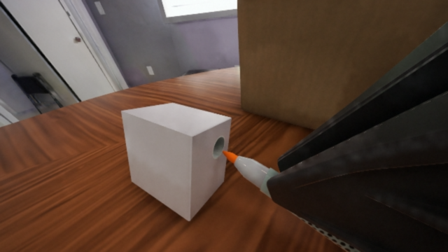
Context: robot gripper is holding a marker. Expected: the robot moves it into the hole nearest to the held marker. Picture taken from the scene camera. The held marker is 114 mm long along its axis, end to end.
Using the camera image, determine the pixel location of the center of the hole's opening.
[219, 147]
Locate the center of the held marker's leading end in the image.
[222, 151]
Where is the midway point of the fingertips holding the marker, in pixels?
[274, 179]
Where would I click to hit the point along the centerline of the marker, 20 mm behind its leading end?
[254, 171]
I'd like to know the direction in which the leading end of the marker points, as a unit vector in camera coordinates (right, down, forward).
[-0.80, -0.45, 0.39]
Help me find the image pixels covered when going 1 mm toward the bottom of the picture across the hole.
1.8
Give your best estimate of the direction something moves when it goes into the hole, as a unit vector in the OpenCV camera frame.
[-0.87, -0.25, 0.43]
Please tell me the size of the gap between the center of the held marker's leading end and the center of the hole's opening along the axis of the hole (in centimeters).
0.24 cm
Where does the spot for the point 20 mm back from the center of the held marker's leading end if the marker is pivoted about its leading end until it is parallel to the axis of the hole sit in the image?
[257, 164]
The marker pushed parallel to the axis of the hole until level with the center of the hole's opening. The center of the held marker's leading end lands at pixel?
[218, 149]
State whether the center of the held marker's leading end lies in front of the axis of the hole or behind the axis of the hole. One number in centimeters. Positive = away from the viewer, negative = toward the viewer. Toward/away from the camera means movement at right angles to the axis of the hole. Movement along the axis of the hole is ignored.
0.07
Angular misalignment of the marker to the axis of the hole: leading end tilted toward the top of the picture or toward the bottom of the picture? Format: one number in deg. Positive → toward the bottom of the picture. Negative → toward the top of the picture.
-11.6
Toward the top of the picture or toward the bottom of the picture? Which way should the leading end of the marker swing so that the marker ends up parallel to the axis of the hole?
Down
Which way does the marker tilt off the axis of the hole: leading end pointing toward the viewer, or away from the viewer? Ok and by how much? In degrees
Toward, 4.2°
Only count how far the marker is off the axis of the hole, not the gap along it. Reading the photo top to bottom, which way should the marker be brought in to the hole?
Toward the top
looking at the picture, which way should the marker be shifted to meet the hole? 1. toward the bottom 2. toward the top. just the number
2
